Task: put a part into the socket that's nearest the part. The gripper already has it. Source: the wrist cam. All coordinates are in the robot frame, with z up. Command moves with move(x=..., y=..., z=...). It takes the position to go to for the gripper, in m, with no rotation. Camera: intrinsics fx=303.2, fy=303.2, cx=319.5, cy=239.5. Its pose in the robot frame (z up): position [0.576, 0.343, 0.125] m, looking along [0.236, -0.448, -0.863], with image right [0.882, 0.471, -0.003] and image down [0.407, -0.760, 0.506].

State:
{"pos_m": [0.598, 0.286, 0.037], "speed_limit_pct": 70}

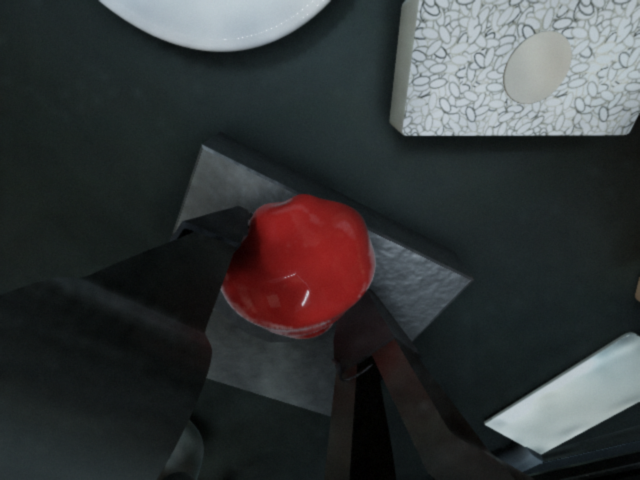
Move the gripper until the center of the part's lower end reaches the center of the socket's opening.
move(x=0.597, y=0.261, z=0.029)
